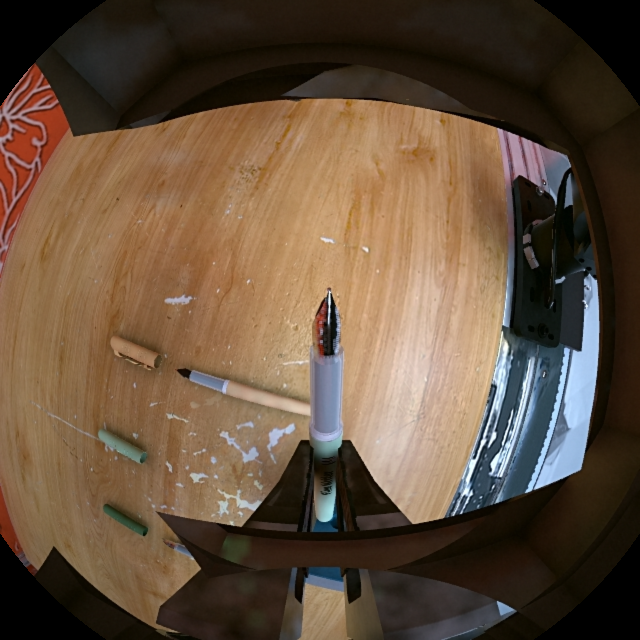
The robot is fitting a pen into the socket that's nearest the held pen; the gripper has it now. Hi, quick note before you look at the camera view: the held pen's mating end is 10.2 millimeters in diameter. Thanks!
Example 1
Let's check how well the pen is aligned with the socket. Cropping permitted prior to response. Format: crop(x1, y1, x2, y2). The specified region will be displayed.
crop(280, 470, 380, 570)
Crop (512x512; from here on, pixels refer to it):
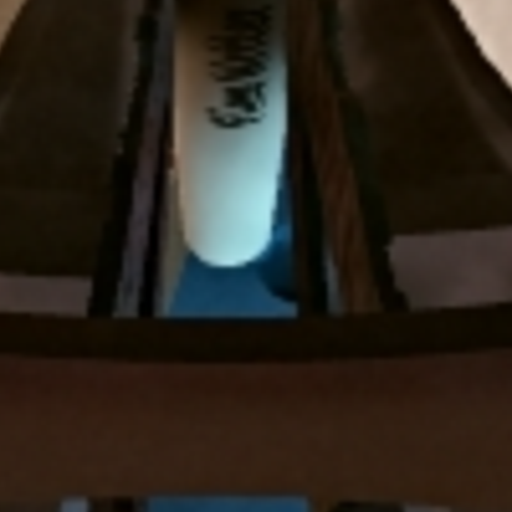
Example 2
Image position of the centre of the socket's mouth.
(304, 262)
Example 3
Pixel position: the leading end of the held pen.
(227, 232)
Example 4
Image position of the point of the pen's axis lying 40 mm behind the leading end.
(230, 67)
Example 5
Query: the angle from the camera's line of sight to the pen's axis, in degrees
22 deg
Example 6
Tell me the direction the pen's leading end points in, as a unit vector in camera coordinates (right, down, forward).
[0.01, 0.90, 0.43]
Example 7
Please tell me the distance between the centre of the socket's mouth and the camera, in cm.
16.5 cm
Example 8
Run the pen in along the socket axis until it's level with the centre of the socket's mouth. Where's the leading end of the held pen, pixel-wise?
(224, 245)
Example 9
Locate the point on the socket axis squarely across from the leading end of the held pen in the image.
(309, 249)
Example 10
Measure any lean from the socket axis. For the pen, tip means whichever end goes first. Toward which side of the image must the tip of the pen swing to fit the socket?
Left
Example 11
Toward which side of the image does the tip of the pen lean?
Right
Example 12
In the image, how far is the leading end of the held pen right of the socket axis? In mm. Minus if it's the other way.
-9.1
